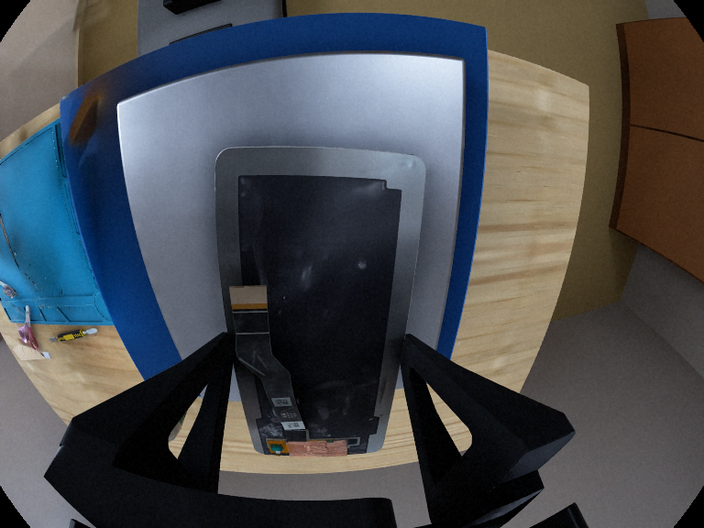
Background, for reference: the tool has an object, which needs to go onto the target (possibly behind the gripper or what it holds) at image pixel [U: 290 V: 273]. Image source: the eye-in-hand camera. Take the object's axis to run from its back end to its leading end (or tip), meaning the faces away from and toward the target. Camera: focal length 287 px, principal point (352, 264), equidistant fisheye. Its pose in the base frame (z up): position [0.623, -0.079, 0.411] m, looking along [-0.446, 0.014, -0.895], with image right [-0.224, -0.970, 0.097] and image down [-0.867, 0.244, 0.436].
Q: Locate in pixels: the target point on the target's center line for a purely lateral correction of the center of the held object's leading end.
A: (285, 303)

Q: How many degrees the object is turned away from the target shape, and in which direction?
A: 5° clockwise

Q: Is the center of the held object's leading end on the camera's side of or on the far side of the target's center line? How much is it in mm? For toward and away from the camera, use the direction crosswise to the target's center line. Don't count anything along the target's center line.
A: far side, 22 mm

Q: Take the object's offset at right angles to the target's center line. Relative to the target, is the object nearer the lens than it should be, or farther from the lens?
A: Farther

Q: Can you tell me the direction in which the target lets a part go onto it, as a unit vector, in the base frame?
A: [0.00, 0.00, -1.00]

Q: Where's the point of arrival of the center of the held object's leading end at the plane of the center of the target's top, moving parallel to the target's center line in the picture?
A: (317, 315)

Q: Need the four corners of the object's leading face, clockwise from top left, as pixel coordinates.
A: (217, 148), (426, 156), (381, 449), (256, 452)

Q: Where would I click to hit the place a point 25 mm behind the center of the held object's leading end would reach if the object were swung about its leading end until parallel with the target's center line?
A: (317, 395)

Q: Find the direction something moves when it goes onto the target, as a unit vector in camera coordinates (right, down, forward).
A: [-0.10, -0.44, 0.89]

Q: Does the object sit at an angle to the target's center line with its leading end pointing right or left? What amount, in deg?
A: 0°

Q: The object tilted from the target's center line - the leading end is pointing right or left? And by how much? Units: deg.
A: 0°

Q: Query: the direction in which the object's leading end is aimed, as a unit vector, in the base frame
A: [-0.11, 0.05, -0.99]

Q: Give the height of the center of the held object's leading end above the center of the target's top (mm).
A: 24 mm

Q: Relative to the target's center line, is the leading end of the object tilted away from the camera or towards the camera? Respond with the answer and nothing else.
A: away

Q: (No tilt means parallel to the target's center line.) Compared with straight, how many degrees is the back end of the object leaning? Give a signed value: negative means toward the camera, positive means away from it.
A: -7°

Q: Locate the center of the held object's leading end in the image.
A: (317, 349)

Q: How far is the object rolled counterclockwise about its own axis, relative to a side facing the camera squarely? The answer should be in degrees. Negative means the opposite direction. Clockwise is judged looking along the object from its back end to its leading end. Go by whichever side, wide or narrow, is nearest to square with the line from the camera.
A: -1

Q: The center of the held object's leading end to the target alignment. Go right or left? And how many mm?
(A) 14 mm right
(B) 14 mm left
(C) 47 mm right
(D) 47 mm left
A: B

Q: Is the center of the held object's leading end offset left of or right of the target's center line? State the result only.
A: right

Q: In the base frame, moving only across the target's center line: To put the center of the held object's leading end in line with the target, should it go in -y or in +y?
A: +y

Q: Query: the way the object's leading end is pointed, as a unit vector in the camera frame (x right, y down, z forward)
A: [-0.12, -0.32, 0.94]
